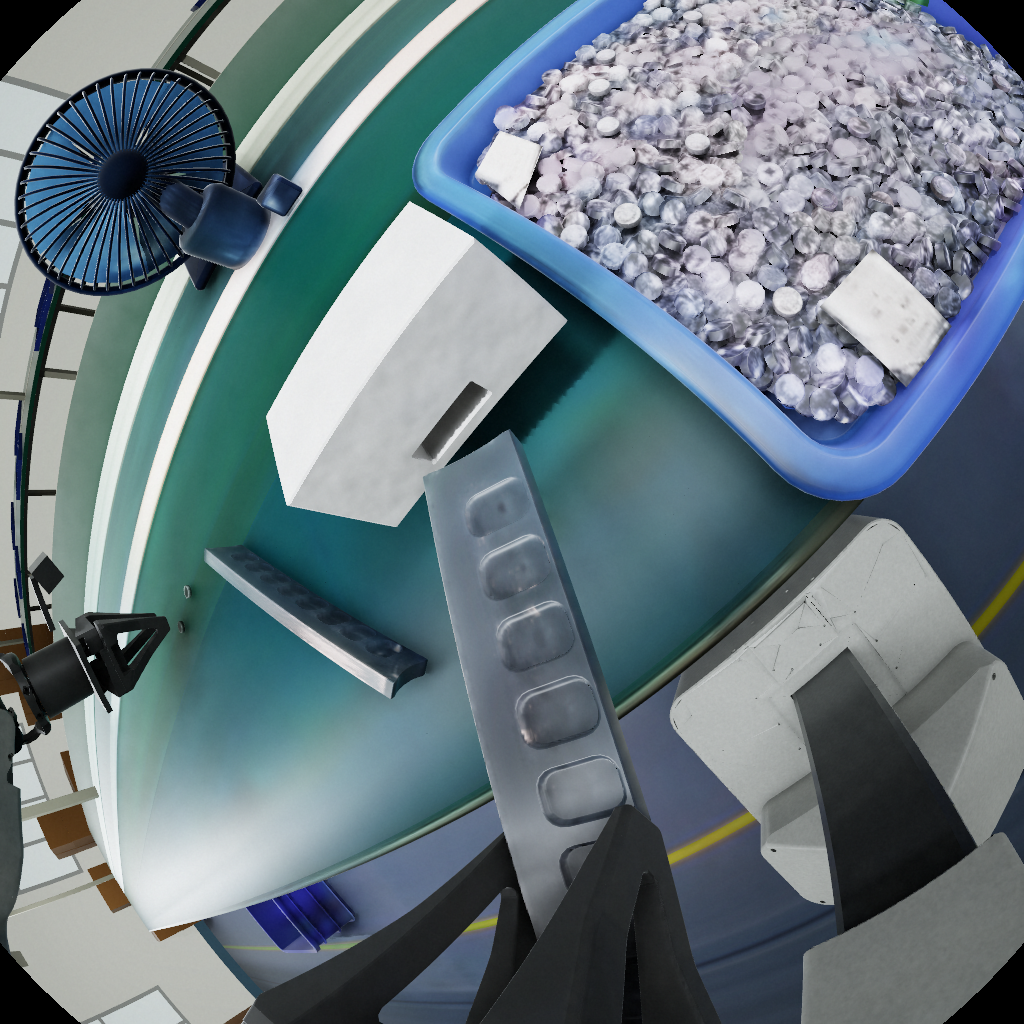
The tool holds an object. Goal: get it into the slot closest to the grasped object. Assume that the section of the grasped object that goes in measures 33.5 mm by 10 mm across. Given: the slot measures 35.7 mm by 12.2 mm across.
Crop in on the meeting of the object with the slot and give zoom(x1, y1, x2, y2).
zoom(370, 220, 930, 780)
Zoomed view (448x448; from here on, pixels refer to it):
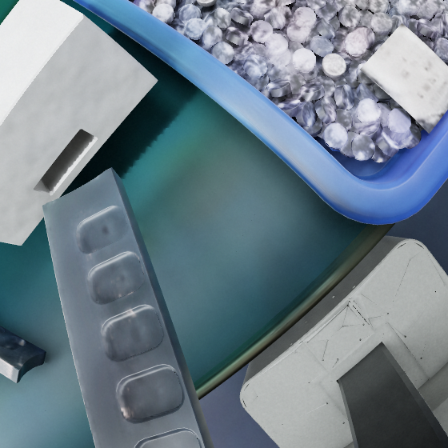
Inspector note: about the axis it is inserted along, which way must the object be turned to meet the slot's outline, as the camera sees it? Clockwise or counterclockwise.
counterclockwise
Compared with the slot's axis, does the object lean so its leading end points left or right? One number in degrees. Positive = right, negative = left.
15
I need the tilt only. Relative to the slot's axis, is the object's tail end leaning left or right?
Left
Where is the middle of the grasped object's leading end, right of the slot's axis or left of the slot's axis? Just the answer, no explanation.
Left
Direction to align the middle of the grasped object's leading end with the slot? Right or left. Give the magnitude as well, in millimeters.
1 mm right
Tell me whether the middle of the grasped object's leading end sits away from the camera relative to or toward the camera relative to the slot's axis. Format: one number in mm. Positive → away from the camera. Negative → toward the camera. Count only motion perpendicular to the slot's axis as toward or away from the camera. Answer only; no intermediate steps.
-3
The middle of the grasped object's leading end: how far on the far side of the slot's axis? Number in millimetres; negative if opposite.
-3
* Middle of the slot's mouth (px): x=65, y=163
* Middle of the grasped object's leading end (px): x=81, y=192
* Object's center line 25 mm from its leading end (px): x=95, y=242
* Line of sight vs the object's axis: 51°
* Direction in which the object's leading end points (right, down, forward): [-0.25, -0.81, 0.53]
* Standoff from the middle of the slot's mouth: 21 mm
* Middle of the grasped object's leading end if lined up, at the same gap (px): x=86, y=193
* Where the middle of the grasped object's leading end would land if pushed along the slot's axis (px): x=60, y=162
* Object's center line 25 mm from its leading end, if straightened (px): x=111, y=234
